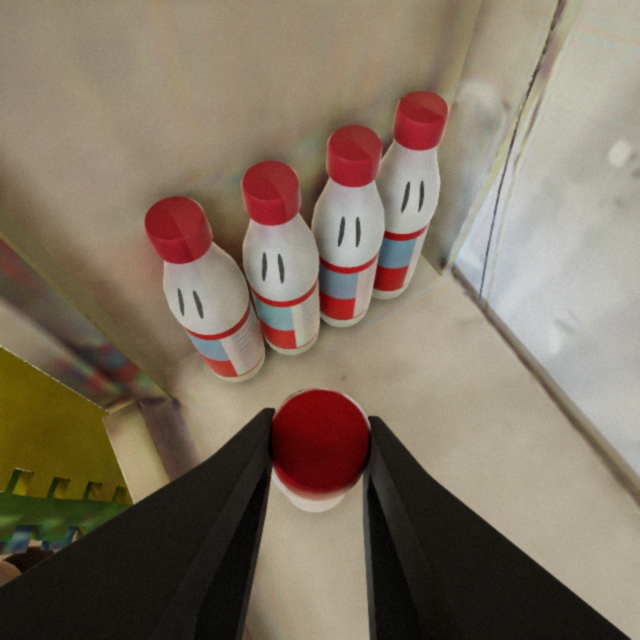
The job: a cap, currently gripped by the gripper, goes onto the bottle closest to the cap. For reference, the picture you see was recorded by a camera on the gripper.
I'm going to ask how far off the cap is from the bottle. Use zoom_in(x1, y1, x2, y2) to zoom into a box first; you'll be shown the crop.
zoom_in(250, 360, 490, 600)
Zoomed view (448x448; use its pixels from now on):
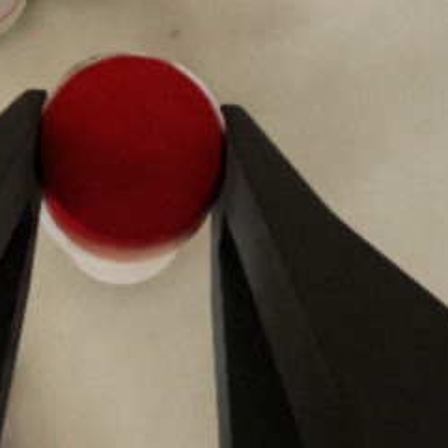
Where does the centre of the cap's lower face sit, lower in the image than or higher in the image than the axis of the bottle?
Lower
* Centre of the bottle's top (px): [111, 113]
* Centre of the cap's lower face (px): [129, 165]
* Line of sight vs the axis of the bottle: 13.7°
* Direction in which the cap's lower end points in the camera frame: [-0.02, 0.45, 0.89]
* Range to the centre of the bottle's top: 14.2 cm
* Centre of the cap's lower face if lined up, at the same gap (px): [107, 76]
